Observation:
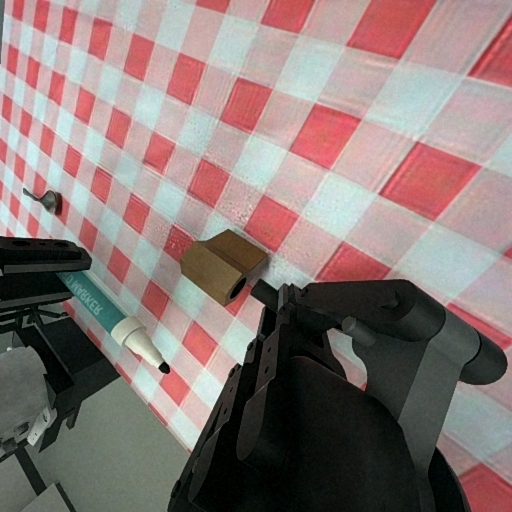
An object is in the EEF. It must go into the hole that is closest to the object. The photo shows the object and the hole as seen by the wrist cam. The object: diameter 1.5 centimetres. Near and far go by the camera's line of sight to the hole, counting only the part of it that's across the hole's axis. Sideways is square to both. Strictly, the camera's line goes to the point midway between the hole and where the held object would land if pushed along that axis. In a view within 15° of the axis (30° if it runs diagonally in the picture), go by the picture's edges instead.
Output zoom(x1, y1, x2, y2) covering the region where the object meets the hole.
zoom(200, 220, 300, 320)
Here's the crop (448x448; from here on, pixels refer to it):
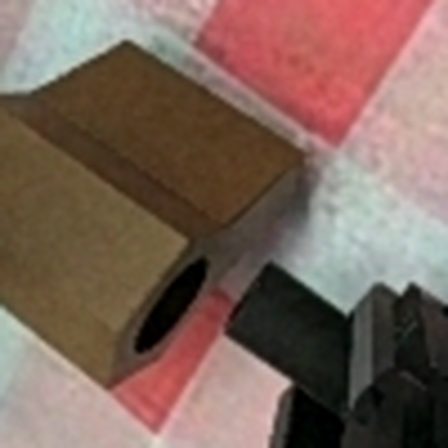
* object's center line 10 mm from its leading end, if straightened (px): (294, 330)
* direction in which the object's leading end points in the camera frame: [-0.82, -0.58, 0.01]
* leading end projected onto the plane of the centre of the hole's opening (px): (196, 260)

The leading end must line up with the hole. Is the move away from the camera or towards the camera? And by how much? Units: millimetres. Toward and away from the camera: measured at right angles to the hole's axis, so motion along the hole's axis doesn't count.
Can't tell exactly from this view: somewhere between 1.0 mm towards and 12.0 mm away. A closer look or another angle would help.
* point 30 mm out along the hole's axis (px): (312, 409)
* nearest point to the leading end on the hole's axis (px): (220, 341)
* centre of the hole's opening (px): (172, 306)
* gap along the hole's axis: 10.7 mm
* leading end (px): (246, 295)

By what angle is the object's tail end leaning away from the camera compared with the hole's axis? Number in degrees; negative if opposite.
16

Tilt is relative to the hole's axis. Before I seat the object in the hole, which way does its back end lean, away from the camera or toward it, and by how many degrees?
Away from the camera, by 16 degrees.
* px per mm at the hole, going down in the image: 5.8
